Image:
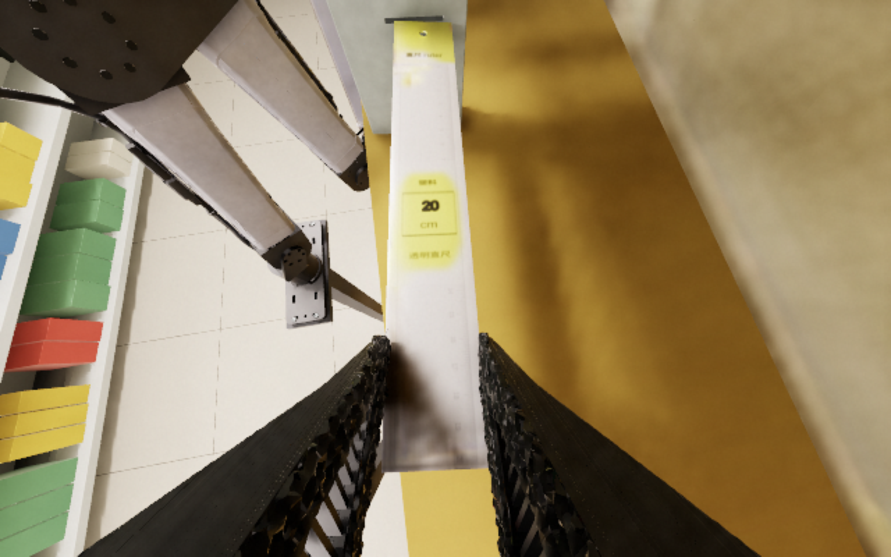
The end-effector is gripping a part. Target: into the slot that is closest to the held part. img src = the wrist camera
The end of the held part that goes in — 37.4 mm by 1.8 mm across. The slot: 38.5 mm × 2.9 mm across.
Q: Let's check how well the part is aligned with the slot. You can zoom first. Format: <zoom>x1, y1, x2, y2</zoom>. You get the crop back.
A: <zoom>300, 0, 500, 200</zoom>
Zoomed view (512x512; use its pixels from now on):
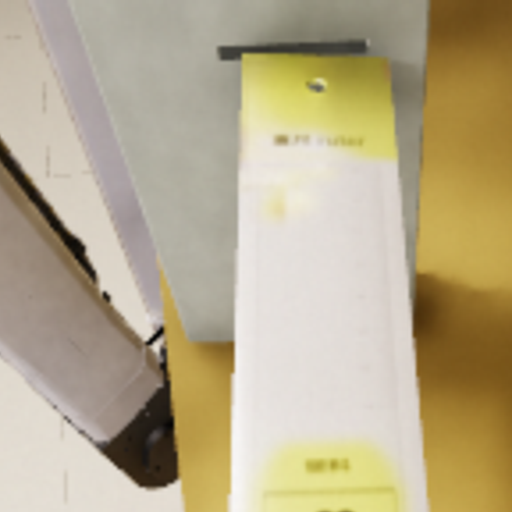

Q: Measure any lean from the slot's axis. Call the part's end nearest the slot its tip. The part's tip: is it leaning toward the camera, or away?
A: away

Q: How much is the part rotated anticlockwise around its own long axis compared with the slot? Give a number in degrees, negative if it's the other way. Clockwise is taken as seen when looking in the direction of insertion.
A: -3.4
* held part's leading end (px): (316, 57)
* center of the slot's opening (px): (292, 49)
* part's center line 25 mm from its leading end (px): (317, 121)
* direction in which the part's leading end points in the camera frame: [-0.05, -0.94, 0.33]
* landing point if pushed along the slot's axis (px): (315, 50)
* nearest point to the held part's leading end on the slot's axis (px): (292, 57)
